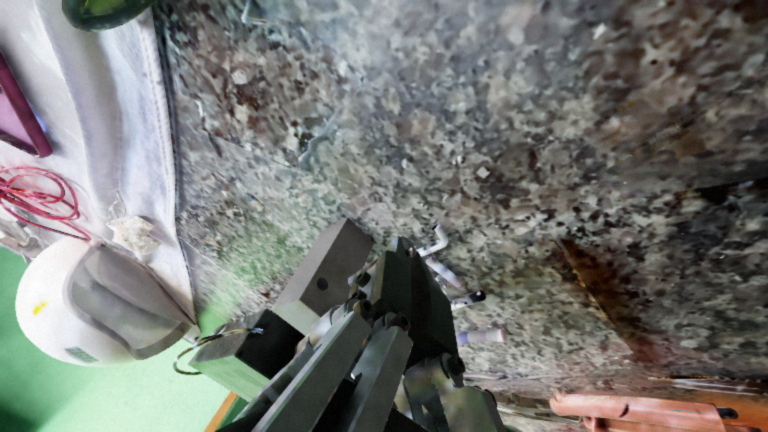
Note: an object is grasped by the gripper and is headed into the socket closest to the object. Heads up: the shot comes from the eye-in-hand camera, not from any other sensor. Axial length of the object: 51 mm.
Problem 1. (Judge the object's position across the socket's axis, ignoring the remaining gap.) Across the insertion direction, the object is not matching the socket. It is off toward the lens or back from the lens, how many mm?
Back from the lens, 6.8 mm.
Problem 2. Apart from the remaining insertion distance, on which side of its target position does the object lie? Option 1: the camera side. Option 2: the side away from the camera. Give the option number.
2
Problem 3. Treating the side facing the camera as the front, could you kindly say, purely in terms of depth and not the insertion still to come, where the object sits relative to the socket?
Behind it
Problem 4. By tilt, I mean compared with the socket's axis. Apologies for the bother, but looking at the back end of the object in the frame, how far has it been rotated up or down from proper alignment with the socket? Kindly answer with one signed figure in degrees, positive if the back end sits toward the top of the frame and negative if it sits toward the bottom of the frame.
+10°
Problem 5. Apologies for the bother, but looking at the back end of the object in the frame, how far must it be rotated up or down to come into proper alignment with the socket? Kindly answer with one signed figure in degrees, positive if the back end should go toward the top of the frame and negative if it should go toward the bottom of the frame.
-10°
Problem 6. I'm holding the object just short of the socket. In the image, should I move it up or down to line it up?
up
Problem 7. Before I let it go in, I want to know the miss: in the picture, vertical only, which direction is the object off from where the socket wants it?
Down
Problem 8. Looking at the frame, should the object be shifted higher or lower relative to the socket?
Higher
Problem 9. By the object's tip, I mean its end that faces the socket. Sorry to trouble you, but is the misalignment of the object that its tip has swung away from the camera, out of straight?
Yes
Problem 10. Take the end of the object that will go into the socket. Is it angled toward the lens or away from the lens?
Away from the lens
